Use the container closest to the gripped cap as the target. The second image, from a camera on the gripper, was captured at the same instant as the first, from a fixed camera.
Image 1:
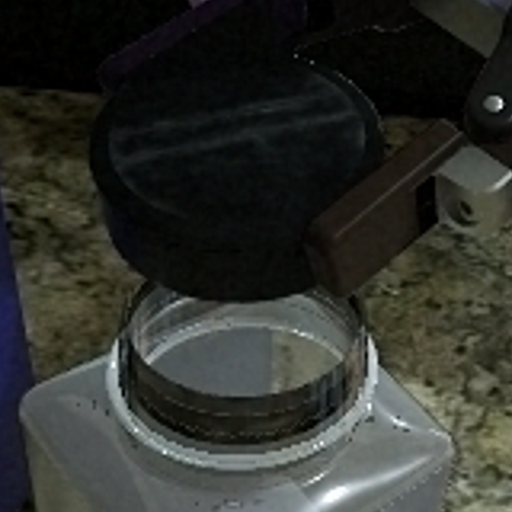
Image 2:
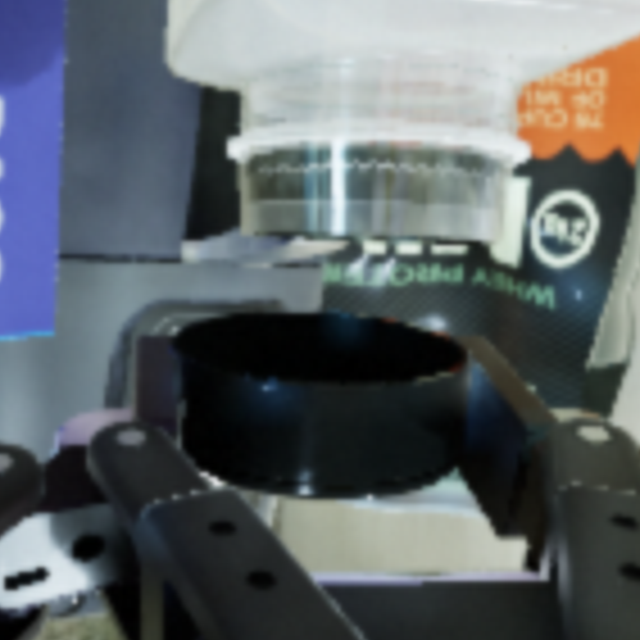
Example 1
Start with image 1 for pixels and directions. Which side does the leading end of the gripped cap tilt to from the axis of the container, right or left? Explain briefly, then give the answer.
Leading end at (251, 202)
10 mm back along its center line: (246, 169)
If it were straight, that would be at (251, 164)
The difference has a component of 5.3 px left
At about 5.3 px/mm, that's 5.3 / 5.3 = 1.0 mm
Its tail end leans asin(1.0 / 10) = 6° that way, so its leading end points right
So: right
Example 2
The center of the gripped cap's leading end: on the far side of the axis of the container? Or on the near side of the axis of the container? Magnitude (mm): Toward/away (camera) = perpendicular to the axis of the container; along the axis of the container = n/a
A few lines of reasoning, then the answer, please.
Image 1: leading end at (251, 202), container at (248, 314)
Image 2: leading end at (316, 342), container at (367, 239)
Let g be the gap along the axis, d the offset away from image 1's camera, and s the offset to the right in image 1
s ≈ 0.1 mm
In image 1 it looks 23.6 mm out along the axis: 0.7 g + 0.71 d = 23.6
In image 2 it looks 19.2 mm out along the axis: 1.0 g - 0.03 d - 0.02 s = 19.2
Solving: g = 19.6 mm, d = 13.9 mm
So: 13.9 mm to the far side
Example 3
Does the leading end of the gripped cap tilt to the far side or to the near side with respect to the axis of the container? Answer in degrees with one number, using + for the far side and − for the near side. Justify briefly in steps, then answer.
If it were straight, the gripped cap would be seen about 50° from end-on
It's seen about 43° from end-on
Its tail end leans 50 - 43 = 7° to the near side, so its leading end points to the far side
So: 7
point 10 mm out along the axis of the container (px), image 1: (249, 280)
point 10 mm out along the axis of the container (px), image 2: (363, 291)
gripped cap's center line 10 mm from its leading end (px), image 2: (313, 394)
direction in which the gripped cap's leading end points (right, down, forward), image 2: [0.01, -0.97, -0.26]
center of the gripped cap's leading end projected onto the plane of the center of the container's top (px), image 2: (322, 235)
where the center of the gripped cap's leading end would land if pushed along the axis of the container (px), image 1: (250, 269)
